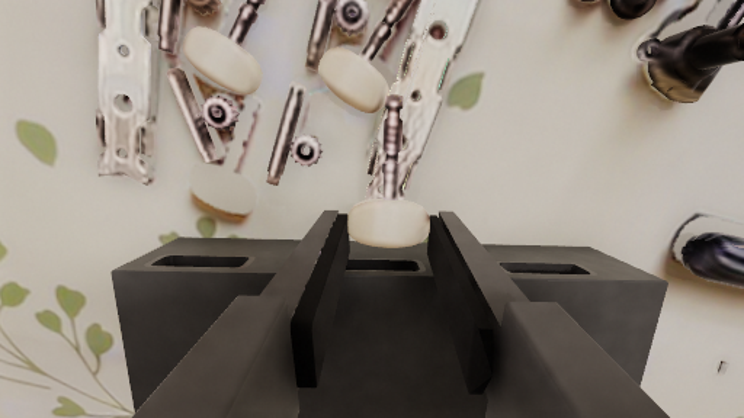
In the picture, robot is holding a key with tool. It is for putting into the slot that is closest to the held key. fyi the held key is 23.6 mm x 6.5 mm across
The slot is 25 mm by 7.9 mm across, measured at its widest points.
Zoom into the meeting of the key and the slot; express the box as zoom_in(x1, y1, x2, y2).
zoom_in(250, 60, 540, 350)
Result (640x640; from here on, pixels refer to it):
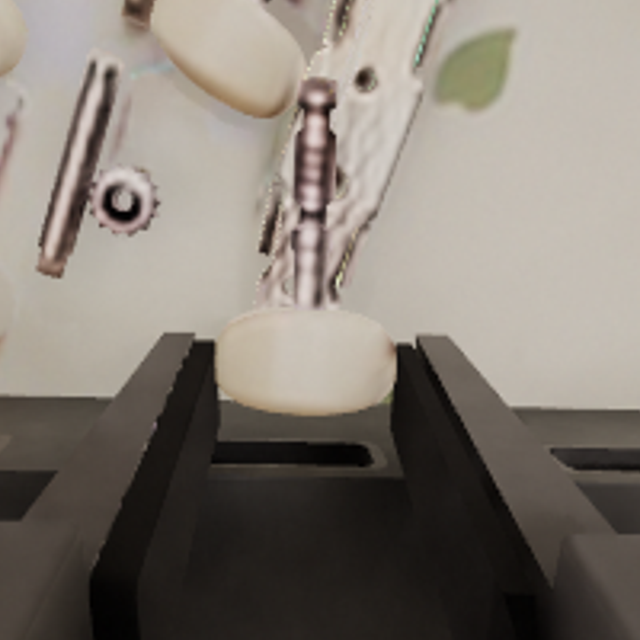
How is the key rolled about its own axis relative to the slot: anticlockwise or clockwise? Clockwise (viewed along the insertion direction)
Clockwise
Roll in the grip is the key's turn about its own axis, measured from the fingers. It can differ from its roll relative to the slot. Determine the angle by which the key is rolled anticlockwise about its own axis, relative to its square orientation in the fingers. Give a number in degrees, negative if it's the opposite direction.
0.7
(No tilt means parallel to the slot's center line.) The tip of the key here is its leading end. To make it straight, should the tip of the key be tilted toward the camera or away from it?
The tip should be tilted 5.6° away from the camera.
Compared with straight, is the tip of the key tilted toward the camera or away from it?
The tip is tilted 5.6° toward the camera.
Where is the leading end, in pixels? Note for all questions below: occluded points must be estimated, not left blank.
(302, 411)
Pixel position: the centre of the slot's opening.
(278, 452)
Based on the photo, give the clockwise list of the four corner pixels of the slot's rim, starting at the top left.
(187, 439), (365, 443), (376, 467), (181, 463)
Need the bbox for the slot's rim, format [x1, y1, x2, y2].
[181, 439, 376, 467]
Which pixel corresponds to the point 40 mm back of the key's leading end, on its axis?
(314, 96)
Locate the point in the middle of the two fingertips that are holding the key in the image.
(304, 383)
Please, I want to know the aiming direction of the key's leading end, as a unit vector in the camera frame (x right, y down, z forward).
[-0.03, 0.99, 0.12]
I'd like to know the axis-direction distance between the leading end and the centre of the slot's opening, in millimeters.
6.1 mm
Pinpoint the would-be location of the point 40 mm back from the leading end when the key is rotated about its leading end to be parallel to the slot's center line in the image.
(318, 89)
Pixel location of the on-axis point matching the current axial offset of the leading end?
(280, 409)
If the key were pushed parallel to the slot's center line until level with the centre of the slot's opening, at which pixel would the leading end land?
(300, 455)
